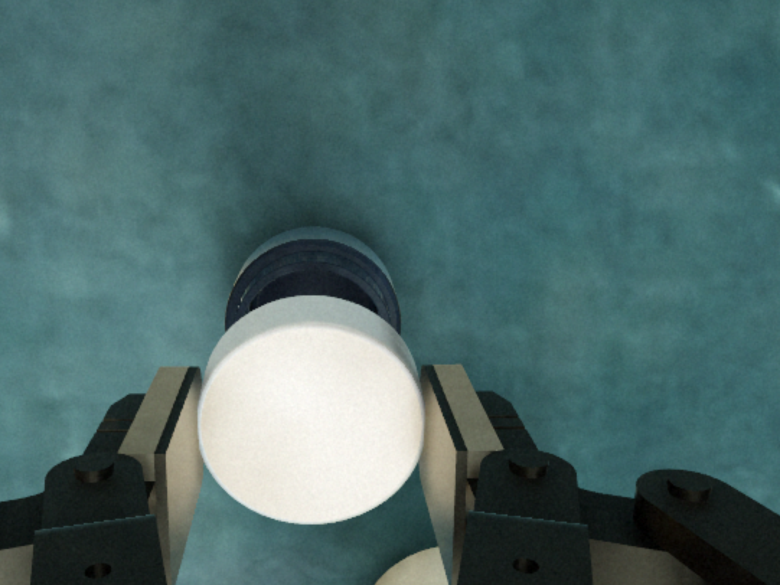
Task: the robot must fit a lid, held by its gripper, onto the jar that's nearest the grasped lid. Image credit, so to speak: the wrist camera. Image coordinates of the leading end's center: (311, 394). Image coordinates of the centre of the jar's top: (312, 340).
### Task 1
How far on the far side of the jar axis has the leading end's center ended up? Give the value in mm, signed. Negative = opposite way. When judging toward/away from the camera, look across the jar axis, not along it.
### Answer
0
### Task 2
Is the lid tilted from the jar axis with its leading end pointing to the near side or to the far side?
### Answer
near side
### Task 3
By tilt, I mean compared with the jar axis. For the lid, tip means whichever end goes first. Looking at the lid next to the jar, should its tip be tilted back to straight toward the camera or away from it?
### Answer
Its tip should be tilted back away from the camera.
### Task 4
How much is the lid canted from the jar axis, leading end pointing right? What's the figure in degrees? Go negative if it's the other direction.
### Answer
-1
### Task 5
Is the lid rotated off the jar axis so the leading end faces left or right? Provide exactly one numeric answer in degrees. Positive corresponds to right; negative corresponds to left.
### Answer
-1
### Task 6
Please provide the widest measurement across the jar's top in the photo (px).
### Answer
163 px
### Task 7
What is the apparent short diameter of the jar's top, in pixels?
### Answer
154 px
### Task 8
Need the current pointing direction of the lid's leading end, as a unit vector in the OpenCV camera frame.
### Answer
[-0.01, -0.33, 0.94]
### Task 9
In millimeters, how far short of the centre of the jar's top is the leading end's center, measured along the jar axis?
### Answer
33 mm
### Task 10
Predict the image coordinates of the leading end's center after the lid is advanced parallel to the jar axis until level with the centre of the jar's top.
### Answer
(313, 341)
